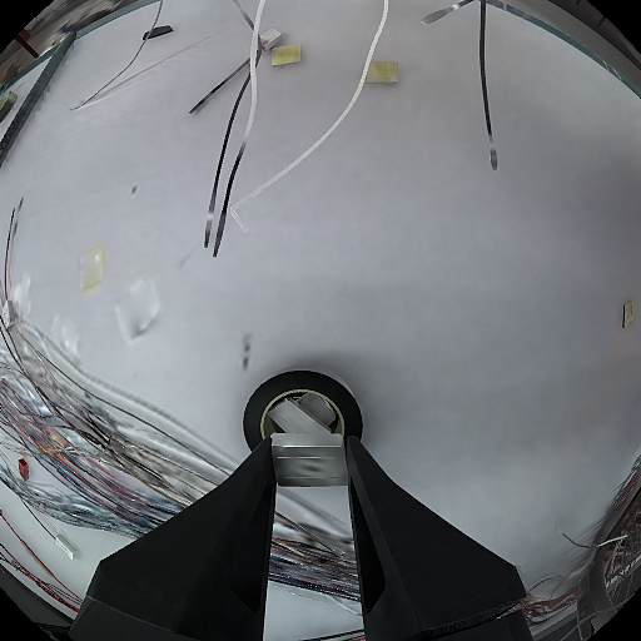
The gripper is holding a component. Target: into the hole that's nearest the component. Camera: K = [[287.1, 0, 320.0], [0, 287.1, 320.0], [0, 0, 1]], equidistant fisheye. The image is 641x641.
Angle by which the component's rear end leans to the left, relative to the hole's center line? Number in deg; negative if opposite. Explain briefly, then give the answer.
Leading end at [311, 453]
10 mm back along its center line: [311, 470]
If it were straight, that would be at [310, 465]
The difference has a component of 0.7 px to the right
At about 2.86 px/mm, that's 0.7 / 2.86 = 0.2 mm
Its rear end leans asin(0.2 / 10) = 1° that way, so its leading end points to the left
Answer: -1
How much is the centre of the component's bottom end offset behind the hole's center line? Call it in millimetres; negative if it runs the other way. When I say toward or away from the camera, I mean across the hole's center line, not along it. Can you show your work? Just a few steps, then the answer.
Leading end at [311, 453], hole at [302, 429]
Gap along the axis ≈ 26.4 mm
Pushed straight in, it lands at [312, 429]
Its miss has a component of 1.3 px toward the viewer
Scale that way ≈ 1.95 px/mm
Offset = 1.3 / 1.95 = 0.7 mm
Answer: -0.7
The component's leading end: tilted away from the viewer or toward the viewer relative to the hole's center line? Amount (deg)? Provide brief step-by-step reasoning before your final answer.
If it were straight, the component would be seen about 26° from end-on
It's seen about 39° from end-on
Its rear end leans 39 - 26 = 13° away from the viewer, so its leading end points toward the viewer
Answer: Toward, 13°
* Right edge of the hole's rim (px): [341, 433]
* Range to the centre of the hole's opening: 13.8 cm
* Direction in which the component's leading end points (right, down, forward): [-0.01, -0.21, 0.98]
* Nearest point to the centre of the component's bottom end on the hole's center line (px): [298, 453]
